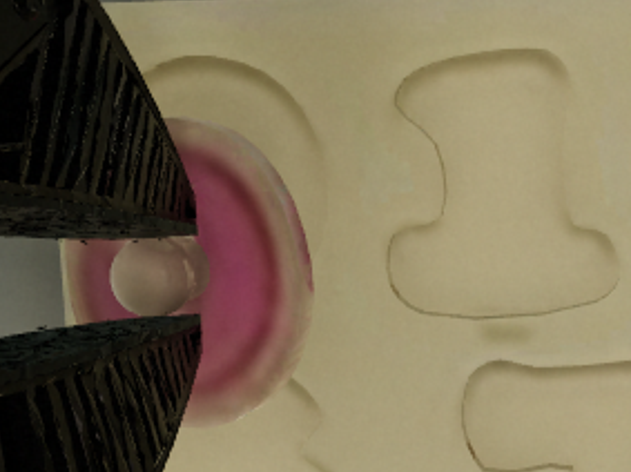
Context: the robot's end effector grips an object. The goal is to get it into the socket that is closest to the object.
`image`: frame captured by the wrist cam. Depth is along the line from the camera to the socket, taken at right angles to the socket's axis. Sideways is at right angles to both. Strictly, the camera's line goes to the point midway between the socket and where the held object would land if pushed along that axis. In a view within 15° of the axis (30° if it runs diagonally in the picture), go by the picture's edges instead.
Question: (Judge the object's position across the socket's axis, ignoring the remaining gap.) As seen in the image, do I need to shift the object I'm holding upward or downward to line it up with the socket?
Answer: upward

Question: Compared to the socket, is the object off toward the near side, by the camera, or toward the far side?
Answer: Toward the near side, 5 mm.

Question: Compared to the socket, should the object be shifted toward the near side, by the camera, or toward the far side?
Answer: Toward the far side, 5 mm.

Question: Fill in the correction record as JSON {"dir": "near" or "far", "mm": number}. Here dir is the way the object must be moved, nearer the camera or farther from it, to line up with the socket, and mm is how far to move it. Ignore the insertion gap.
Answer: {"dir": "far", "mm": 5}

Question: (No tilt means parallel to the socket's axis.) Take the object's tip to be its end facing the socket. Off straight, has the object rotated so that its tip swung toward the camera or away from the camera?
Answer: Toward the camera
